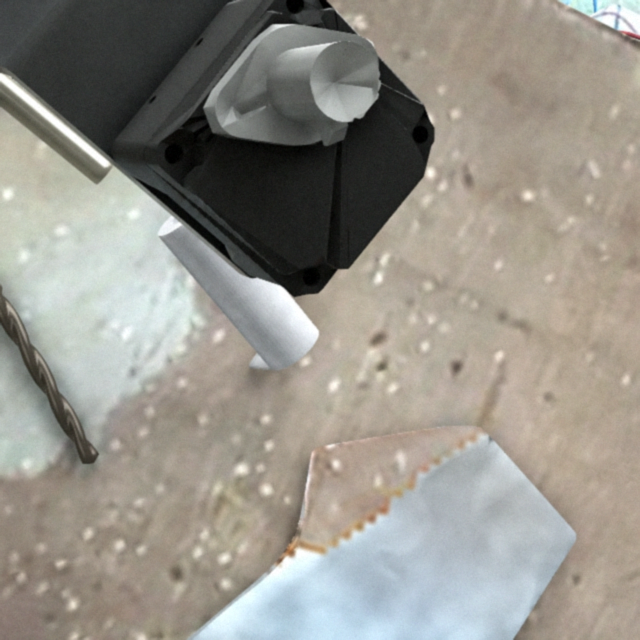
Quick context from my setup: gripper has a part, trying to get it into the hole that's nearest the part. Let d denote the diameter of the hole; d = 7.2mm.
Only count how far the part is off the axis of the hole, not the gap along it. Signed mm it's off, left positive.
8 mm
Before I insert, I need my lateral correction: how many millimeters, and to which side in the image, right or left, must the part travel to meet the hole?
8 mm, right
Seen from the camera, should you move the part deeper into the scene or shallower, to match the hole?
Deeper
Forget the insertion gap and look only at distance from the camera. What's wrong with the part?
Too close to the camera.
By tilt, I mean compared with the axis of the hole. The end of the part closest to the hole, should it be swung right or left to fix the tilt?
It should be swung left.
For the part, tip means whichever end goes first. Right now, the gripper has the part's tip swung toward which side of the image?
Right
